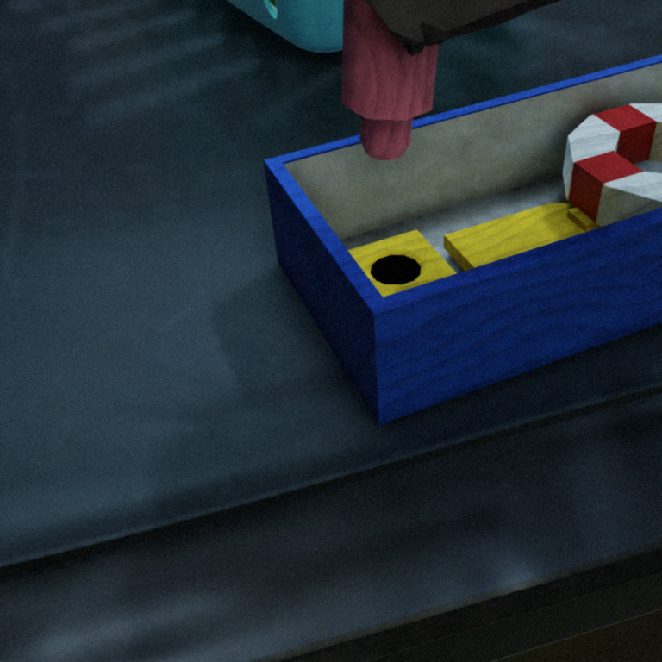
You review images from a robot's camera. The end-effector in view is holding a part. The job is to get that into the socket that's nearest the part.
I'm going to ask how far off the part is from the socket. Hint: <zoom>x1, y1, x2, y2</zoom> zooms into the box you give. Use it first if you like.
<zoom>200, 0, 600, 400</zoom>
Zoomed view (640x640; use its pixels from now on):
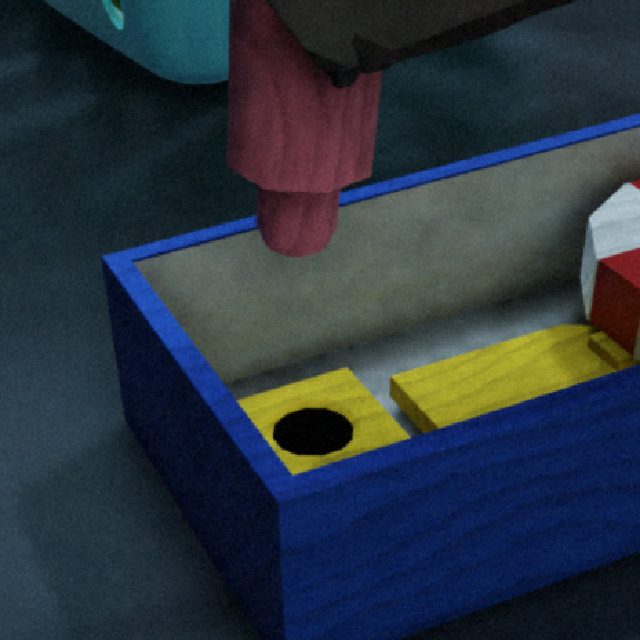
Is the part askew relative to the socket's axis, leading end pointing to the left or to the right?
Left
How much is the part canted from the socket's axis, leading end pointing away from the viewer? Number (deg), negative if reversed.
0
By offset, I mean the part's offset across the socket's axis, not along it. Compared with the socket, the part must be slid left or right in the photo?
Right
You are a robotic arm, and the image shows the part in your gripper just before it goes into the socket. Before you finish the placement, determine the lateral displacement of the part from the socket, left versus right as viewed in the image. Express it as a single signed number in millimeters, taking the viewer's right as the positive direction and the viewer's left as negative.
-2 mm
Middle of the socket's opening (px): (313, 426)
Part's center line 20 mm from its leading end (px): (305, 86)
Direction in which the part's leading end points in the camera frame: [-0.01, 0.74, 0.67]
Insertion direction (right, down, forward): [0.07, 0.74, 0.66]
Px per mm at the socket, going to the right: 7.1
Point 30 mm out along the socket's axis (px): (308, 234)
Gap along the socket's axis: 29 mm
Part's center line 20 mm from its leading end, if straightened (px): (291, 86)
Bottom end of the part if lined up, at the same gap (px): (309, 240)
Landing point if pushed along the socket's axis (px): (300, 427)
